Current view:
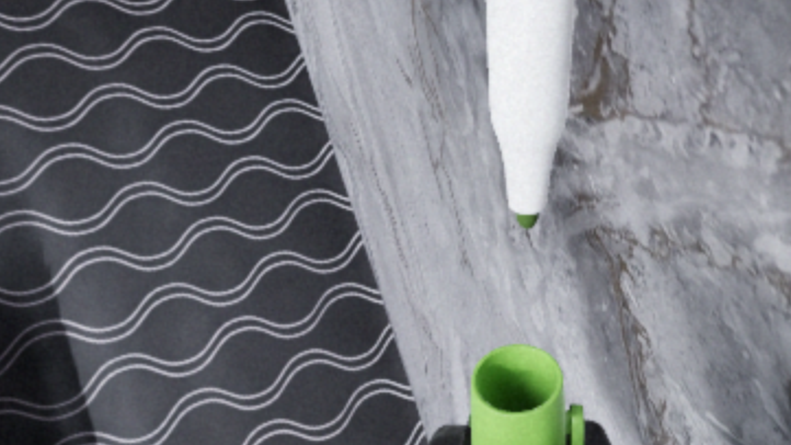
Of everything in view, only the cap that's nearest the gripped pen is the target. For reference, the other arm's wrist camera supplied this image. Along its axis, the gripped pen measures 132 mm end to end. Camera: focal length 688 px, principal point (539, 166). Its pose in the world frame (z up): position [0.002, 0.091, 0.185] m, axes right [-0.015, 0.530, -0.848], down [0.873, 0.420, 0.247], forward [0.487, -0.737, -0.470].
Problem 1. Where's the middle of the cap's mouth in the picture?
(517, 377)
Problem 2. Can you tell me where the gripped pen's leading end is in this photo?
(527, 228)
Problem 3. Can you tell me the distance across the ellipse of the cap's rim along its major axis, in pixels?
81
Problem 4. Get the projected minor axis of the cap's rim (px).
63
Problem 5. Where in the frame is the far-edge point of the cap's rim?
(516, 347)
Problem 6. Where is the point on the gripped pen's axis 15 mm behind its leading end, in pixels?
(529, 98)
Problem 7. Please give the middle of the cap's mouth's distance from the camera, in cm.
8.5 cm
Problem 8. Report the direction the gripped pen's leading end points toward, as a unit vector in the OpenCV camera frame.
[-0.02, 0.91, 0.41]
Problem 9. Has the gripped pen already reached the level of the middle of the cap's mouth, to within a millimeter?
no
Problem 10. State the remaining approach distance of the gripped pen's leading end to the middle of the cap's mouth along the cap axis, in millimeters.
18.5 mm
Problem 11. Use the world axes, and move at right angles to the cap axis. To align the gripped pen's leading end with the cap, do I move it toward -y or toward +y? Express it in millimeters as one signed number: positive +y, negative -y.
3.2
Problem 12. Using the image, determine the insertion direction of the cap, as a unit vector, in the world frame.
[1.00, -0.03, -0.04]
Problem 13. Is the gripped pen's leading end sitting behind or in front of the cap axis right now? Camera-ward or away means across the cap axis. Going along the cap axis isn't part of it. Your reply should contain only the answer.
behind
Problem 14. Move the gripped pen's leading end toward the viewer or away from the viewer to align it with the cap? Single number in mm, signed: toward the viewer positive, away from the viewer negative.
4.6
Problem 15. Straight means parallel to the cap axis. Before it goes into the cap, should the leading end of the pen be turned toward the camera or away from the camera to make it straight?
away
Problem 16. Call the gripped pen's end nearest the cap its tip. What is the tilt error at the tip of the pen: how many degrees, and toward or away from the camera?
8° toward the camera
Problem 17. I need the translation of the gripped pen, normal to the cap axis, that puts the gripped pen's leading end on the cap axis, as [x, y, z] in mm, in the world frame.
[0.2, 3.2, 3.6]
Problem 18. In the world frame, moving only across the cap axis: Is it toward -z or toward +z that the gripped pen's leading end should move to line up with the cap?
+z
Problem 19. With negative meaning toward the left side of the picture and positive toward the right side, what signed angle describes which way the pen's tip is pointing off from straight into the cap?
-2°
